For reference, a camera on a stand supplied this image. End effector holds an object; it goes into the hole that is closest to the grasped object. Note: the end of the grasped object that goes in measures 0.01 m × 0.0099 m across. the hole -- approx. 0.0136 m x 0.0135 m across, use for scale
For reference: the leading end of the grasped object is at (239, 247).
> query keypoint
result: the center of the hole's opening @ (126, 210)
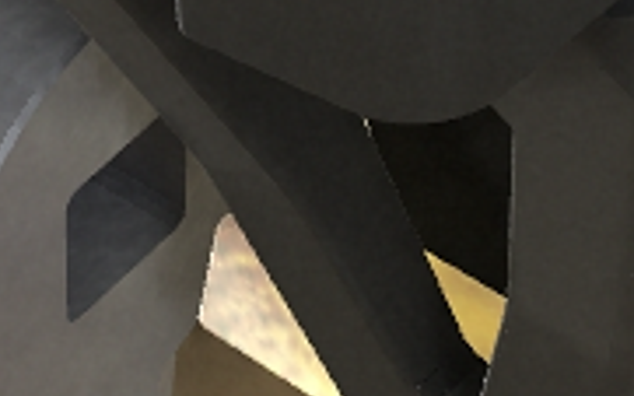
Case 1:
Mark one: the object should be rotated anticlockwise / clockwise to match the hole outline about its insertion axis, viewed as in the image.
anticlockwise

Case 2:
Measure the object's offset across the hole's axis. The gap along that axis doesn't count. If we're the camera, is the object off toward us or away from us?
away from us

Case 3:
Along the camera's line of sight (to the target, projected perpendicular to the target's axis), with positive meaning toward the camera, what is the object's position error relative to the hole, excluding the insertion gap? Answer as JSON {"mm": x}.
{"mm": -5.2}

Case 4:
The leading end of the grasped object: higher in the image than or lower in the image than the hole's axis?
higher

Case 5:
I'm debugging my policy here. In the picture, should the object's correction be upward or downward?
Downward
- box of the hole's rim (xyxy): [65, 91, 186, 328]
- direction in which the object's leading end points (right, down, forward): [-0.75, -0.46, 0.47]
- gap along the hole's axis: 0.67 cm
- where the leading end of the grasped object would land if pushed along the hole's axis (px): (166, 204)
